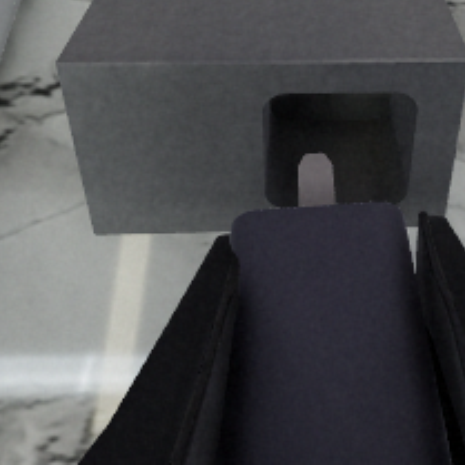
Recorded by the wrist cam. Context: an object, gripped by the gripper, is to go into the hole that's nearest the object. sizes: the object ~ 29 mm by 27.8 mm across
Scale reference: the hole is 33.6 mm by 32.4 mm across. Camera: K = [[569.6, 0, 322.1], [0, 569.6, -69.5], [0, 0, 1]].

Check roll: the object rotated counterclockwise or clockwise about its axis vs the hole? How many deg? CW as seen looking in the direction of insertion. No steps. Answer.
3° counterclockwise
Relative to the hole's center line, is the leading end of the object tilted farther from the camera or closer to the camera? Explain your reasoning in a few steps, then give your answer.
If it were straight, the object would be seen about 49° from end-on
It's seen about 52° from end-on
Its tail end leans 52 - 49 = 3° farther from the camera, so its leading end points closer to the camera
=> Closer
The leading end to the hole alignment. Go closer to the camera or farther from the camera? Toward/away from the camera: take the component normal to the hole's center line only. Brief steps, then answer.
Leading end at (315, 177), hole at (338, 153)
Gap along the axis ≈ 11.6 mm
Pushed straight in, it lands at (314, 133)
Its miss has a component of 22.2 px closer to the camera
Scale that way ≈ 3.47 px/mm
Offset = 22.2 / 3.47 = 6.4 mm
=> Farther
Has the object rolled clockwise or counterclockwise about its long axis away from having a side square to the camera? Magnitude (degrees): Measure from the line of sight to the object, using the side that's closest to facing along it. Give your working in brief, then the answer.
Across its leading end, its midline runs from (302, 178) to (329, 176)
Square to the camera, that would run from (302, 178) to (329, 176)
So it's rolled about 0°
=> 0°
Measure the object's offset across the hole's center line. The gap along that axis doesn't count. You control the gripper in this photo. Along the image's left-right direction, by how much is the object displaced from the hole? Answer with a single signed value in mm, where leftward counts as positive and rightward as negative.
+5.0 mm
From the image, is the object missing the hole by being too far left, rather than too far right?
Yes
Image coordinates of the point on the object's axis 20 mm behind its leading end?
(321, 283)
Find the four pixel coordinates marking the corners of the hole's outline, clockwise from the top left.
(261, 94), (419, 91), (406, 206), (265, 209)
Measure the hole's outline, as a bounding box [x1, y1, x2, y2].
[261, 91, 419, 209]
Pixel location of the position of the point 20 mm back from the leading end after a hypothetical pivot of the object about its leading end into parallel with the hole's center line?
(319, 278)
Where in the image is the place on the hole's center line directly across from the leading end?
(342, 199)
